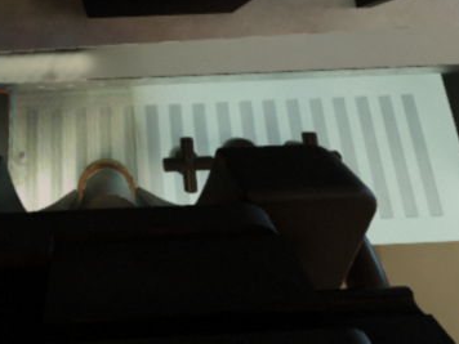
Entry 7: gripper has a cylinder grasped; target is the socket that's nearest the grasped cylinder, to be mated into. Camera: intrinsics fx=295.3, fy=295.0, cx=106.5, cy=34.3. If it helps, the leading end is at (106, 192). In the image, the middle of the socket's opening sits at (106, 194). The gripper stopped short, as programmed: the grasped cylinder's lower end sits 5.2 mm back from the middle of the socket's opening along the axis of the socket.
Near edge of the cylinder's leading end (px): (106, 168)
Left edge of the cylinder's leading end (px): (84, 193)
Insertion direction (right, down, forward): [-0.01, 0.21, 0.98]
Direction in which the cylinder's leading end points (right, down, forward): [-0.01, 0.32, 0.95]
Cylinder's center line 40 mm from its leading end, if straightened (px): (106, 216)
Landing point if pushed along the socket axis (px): (106, 190)
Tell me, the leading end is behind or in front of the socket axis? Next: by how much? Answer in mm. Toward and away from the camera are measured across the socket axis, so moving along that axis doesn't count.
In front, 2 mm
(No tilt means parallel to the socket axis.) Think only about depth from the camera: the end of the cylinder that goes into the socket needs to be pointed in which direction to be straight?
Toward the camera
